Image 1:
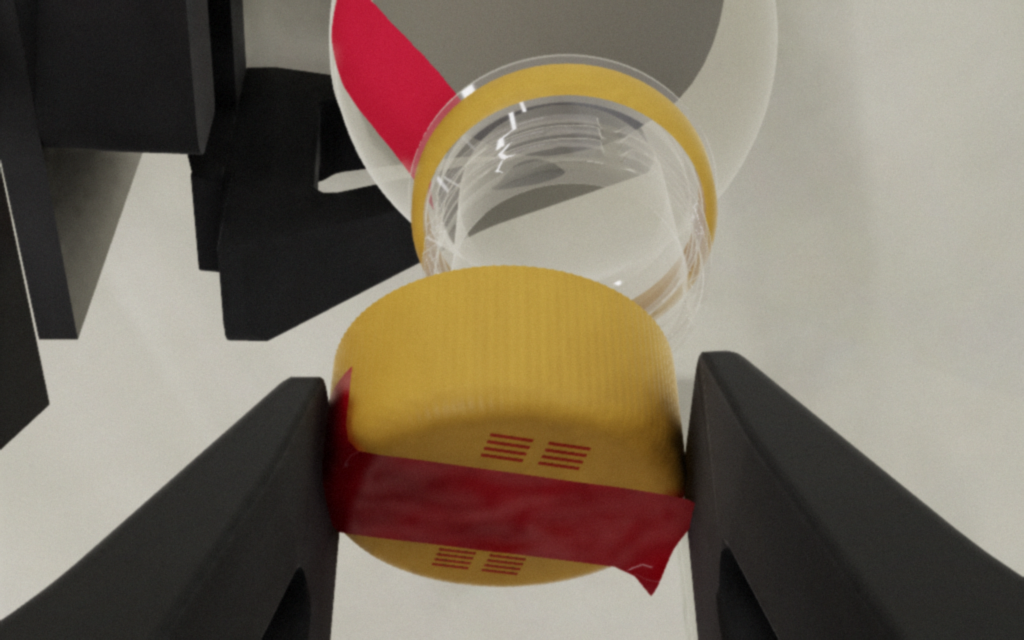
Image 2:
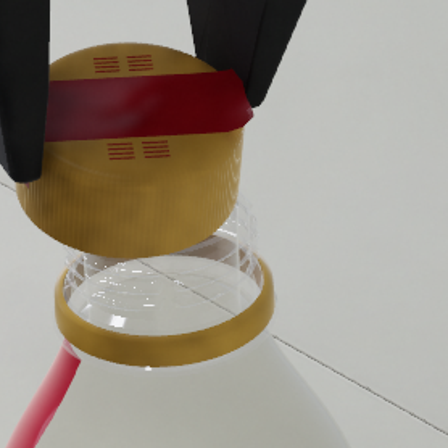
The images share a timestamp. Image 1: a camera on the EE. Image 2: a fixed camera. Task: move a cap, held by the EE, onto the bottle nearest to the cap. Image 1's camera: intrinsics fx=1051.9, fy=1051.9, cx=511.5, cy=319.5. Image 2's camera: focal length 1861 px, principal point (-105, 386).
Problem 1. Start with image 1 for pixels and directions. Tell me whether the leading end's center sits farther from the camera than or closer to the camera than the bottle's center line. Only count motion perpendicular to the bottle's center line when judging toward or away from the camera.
Farther

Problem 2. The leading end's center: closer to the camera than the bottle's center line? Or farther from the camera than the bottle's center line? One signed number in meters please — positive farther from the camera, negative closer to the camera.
0.0041

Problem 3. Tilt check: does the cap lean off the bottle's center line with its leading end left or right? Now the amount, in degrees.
Left, 1 degree

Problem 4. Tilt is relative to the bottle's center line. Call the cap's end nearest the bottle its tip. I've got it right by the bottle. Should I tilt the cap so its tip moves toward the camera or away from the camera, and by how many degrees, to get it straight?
Tip away from the camera, 14°

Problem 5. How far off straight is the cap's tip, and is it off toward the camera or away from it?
14°, toward the camera
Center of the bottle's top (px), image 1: (568, 291)
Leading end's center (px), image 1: (504, 382)
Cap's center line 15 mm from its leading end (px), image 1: (505, 534)
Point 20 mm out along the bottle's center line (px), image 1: (576, 438)
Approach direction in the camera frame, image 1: [0.02, -0.58, 0.81]
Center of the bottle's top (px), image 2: (158, 209)
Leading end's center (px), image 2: (126, 181)
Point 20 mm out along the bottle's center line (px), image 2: (149, 78)
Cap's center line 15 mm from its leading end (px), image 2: (131, 93)
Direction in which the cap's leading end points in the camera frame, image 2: [0.05, 0.67, 0.74]
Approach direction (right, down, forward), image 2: [0.14, 0.81, 0.56]
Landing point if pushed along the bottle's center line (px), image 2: (130, 233)
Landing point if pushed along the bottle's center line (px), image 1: (505, 327)
